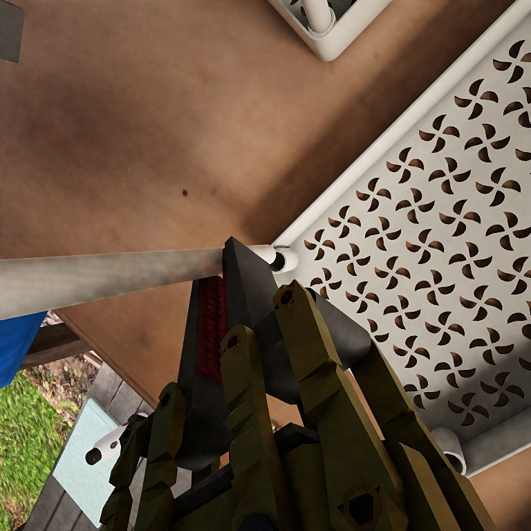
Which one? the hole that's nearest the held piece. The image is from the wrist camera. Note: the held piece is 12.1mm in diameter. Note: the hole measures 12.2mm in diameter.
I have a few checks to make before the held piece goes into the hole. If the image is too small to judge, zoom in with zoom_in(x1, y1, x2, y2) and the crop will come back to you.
zoom_in(230, 210, 330, 310)
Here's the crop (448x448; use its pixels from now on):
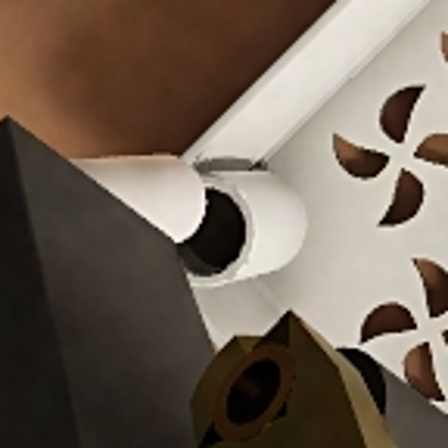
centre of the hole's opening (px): [202, 230]
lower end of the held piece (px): [164, 199]
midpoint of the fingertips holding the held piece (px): [8, 284]
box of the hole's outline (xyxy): [161, 186, 244, 274]
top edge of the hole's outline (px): [196, 186]
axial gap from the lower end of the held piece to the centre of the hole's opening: 10.1 mm
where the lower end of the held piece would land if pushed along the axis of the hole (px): [191, 196]
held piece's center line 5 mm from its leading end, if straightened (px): [150, 201]
